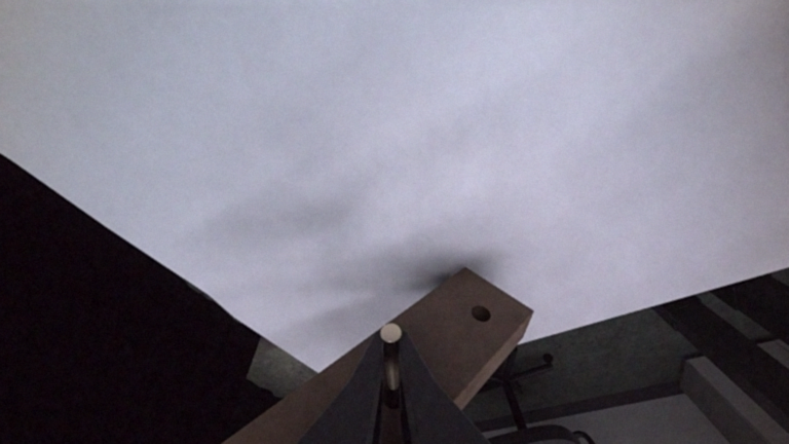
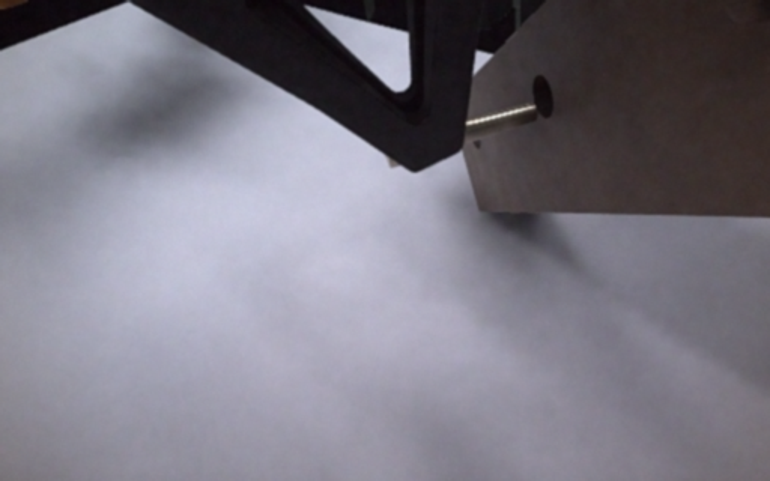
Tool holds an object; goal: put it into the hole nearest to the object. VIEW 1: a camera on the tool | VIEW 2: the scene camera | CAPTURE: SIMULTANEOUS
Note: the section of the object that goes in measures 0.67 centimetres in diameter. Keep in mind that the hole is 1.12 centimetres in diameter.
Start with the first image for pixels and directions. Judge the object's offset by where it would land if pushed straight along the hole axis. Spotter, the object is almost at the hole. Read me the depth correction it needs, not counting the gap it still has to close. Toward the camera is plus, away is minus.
+3 mm
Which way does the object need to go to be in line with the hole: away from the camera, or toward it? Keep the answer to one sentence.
It needs to go toward the camera.
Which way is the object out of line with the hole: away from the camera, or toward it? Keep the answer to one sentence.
It is out of line away from the camera.
